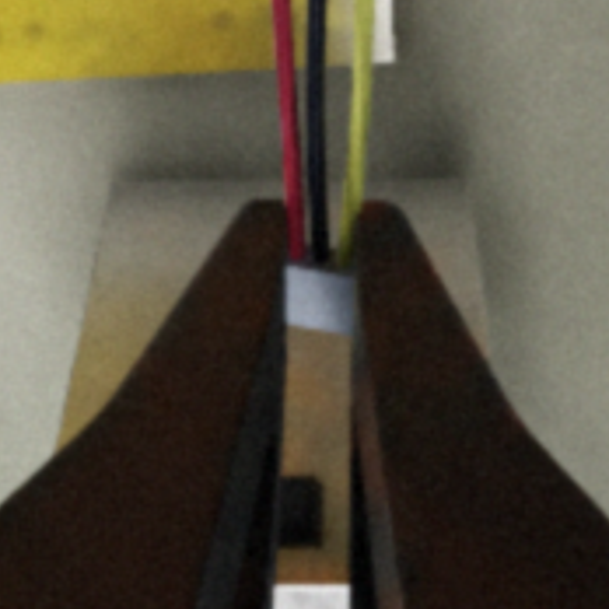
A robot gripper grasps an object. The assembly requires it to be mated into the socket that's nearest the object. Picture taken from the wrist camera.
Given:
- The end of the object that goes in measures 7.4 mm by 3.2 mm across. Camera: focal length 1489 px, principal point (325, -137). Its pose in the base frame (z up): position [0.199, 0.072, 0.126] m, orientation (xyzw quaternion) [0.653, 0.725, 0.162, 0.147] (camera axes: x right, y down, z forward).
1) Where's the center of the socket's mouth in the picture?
(248, 510)
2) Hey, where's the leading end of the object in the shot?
(320, 319)
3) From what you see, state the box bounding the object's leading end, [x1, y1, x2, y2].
[276, 298, 363, 340]
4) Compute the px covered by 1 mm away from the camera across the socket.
10.0
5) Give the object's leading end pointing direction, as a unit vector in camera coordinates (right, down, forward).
[-0.01, 0.87, 0.50]
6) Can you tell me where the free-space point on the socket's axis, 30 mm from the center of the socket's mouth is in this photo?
(237, 216)
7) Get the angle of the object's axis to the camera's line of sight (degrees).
43°
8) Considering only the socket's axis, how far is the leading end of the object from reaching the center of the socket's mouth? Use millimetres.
20 mm
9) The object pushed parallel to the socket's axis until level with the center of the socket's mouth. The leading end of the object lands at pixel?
(321, 506)
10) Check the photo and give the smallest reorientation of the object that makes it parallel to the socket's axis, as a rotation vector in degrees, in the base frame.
[1, -5, 1]
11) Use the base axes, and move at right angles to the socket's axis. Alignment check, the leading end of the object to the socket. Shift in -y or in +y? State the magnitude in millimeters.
-y, 6 mm
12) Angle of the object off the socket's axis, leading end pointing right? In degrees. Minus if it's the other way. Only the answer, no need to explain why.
-1
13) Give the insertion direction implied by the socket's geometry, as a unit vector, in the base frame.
[0.99, 0.11, 0.00]
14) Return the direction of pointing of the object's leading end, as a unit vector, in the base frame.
[0.99, 0.09, -0.08]
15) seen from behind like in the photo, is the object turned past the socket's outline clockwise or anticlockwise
clockwise
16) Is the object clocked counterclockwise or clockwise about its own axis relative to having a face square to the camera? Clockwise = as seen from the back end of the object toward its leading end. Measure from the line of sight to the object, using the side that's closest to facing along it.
Clockwise
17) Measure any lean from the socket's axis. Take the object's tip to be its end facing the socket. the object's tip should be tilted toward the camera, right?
yes
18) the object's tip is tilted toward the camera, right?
no
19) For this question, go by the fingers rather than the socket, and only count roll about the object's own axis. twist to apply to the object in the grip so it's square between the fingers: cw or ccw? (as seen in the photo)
ccw
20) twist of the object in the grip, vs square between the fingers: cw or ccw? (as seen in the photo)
cw
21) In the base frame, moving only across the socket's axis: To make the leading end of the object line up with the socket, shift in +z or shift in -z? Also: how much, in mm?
0 mm
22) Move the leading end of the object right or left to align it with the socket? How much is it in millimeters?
Left, 6 mm
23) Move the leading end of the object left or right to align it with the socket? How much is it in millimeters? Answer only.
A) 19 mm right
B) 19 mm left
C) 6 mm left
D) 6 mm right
C
